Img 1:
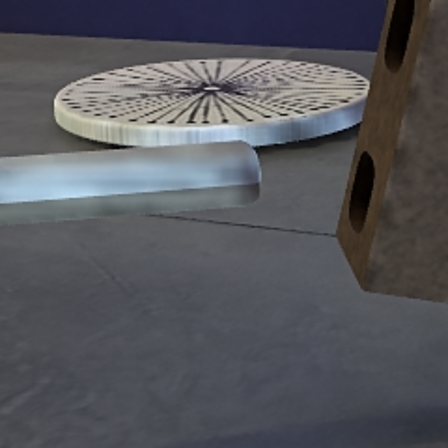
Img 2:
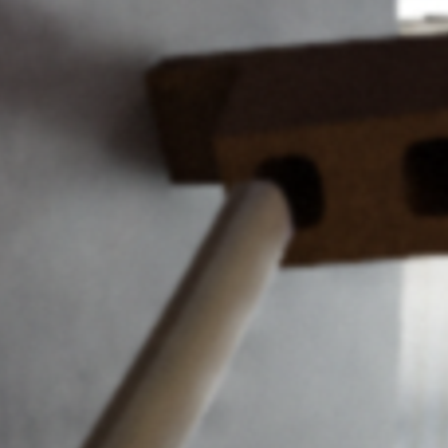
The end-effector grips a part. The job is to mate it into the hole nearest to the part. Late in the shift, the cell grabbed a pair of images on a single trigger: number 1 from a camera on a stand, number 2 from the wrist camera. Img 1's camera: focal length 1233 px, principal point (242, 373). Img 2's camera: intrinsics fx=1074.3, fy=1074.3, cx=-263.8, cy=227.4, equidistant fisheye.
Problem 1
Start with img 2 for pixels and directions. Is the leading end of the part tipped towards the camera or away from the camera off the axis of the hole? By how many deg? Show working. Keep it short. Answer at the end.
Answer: If it were straight, the part would be seen about 28° from end-on
It's seen about 42° from end-on
Its back end leans 42 - 28 = 14° away from the camera, so its leading end points towards the camera
Answer: 14 deg towards
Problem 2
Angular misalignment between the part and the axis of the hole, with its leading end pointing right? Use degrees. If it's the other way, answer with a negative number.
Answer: 8
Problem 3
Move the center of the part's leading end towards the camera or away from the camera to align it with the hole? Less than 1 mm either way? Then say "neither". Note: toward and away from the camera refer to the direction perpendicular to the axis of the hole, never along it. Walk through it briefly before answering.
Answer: Img 2: leading end at (263, 208), hole at (288, 193)
Img 1: leading end at (254, 171), hole at (361, 192)
Let g be the gap along the axis, d the offset away from img 2's camera, and s the offset to the right in img 2
s ≈ -3.0 mm
In img 2 it looks 3.1 mm out along the axis: 0.45 g + 0.89 d + 0.02 s = 3.1
In img 1 it looks 16.5 mm out along the axis: 0.97 g - 0.18 d - 0.15 s = 16.5
Solving: g = 15.7 mm, d = -4.4 mm
Answer: away
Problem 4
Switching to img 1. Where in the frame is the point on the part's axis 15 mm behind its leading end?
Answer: (156, 182)
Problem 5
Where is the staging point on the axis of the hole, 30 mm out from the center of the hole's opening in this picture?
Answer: (162, 160)
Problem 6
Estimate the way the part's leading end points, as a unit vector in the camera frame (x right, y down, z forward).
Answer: [0.97, -0.13, 0.20]
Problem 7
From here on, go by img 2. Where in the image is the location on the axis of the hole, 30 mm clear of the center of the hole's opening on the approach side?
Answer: (260, 293)
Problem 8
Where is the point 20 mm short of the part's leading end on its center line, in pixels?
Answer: (213, 299)
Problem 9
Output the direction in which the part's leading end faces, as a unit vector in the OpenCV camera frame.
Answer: [0.64, -0.60, 0.49]
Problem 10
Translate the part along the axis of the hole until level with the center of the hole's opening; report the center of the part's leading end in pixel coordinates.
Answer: (277, 162)
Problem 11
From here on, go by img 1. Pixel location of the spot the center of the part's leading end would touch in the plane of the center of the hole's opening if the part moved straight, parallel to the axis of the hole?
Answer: (353, 187)
